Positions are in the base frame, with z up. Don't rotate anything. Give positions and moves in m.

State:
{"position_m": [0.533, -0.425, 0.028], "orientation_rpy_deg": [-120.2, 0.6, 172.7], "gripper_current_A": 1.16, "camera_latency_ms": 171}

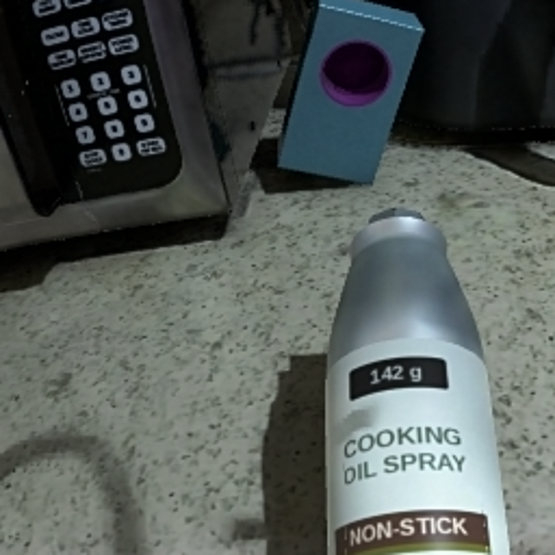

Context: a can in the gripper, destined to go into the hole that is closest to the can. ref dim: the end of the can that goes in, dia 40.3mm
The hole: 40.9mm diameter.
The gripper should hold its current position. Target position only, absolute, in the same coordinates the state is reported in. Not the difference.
[0.533, -0.425, 0.028]
